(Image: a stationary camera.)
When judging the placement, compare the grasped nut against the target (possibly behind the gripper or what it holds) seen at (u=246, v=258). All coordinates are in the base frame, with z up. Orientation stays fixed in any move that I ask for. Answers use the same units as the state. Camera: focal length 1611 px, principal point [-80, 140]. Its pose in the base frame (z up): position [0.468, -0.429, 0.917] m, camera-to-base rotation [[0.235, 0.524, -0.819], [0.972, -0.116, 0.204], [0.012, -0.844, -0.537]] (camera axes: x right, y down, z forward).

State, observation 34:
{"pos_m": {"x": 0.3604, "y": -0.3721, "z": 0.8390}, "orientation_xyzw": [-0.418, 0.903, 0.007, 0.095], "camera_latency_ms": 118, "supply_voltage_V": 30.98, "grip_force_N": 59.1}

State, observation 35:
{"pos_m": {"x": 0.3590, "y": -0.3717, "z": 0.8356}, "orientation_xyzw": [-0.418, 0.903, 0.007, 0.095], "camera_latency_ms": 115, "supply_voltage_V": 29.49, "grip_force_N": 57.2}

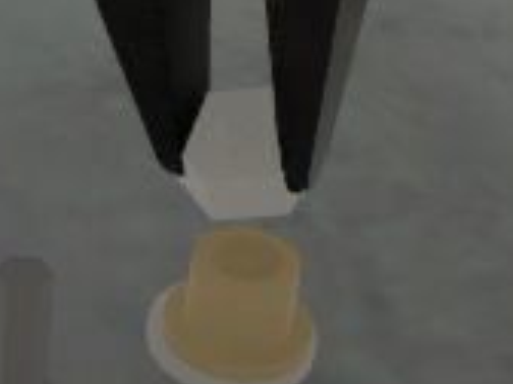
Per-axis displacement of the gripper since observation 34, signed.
{"x": -0.0014, "y": 0.0004, "z": -0.0034}
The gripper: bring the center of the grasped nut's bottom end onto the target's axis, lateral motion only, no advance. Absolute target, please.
{"x": 0.3606, "y": -0.3716, "z": 0.8356}
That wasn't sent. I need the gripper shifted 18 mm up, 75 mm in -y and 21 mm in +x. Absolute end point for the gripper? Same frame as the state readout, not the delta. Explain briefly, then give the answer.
Now at {"x": 0.3590, "y": -0.3717, "z": 0.8356}
Move by {"x": 0.0210, "y": -0.0750, "z": 0.0180}
x: 0.3590 + 0.0210 = 0.3800
y: -0.3717 - 0.0750 = -0.4467
z: 0.8356 + 0.0180 = 0.8536
Answer: {"x": 0.3800, "y": -0.4467, "z": 0.8536}
